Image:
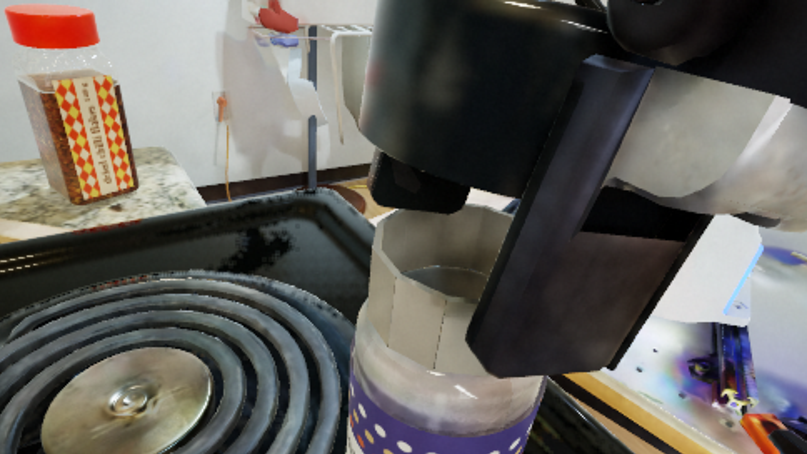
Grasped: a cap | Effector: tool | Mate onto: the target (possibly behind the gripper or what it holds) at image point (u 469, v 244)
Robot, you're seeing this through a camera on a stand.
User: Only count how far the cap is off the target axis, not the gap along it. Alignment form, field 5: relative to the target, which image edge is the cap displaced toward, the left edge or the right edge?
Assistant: Right edge
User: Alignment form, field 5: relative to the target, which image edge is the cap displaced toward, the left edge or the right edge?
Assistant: Right edge
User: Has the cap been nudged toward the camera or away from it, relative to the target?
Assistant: Toward it
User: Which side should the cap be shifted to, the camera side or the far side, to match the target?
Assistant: The far side, 10.3 mm.
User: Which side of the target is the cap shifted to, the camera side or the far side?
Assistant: The camera side, 10.3 mm.
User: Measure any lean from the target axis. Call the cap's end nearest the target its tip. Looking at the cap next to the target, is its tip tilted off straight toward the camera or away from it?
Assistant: Its tip is tilted off toward the camera.
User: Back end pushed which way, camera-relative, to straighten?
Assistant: Toward the camera.
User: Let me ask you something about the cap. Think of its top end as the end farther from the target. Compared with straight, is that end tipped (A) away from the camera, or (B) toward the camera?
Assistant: A
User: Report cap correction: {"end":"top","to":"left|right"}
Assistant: {"end":"top","to":"left"}
